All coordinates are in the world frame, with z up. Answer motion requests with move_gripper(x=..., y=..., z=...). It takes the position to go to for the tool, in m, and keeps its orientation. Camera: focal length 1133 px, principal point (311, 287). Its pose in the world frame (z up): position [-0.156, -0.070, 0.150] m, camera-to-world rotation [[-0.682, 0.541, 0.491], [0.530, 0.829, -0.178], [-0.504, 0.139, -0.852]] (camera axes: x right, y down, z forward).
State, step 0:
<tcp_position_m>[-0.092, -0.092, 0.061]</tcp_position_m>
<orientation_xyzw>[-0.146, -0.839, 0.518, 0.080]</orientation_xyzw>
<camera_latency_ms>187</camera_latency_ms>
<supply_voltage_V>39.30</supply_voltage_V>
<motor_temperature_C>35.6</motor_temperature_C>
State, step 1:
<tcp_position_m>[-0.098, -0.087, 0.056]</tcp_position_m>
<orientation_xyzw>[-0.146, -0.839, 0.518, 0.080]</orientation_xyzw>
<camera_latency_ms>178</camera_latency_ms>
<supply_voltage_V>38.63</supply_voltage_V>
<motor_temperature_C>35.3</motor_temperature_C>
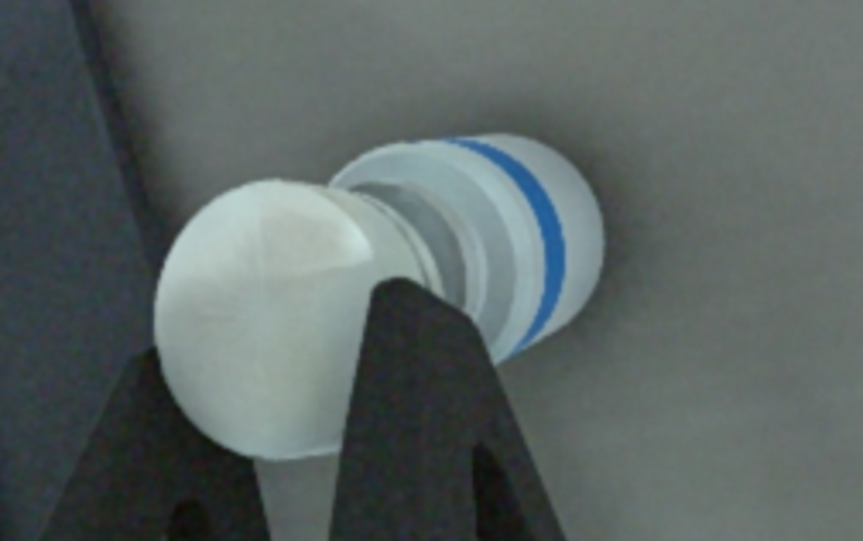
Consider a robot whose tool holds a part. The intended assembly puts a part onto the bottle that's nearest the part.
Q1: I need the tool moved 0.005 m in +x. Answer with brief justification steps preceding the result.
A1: Now at [-0.098, -0.087, 0.056]
Move by [0.005, 0.000, 0.000]
x: -0.098 + 0.005 = -0.093
y: -0.087 + 0.000 = -0.087
z: 0.056 + 0.000 = 0.056
So: move_gripper(x=-0.093, y=-0.087, z=0.056)
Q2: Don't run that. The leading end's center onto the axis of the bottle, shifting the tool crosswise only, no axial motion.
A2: move_gripper(x=-0.101, y=-0.089, z=0.056)
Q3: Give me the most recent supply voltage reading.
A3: 38.63 V
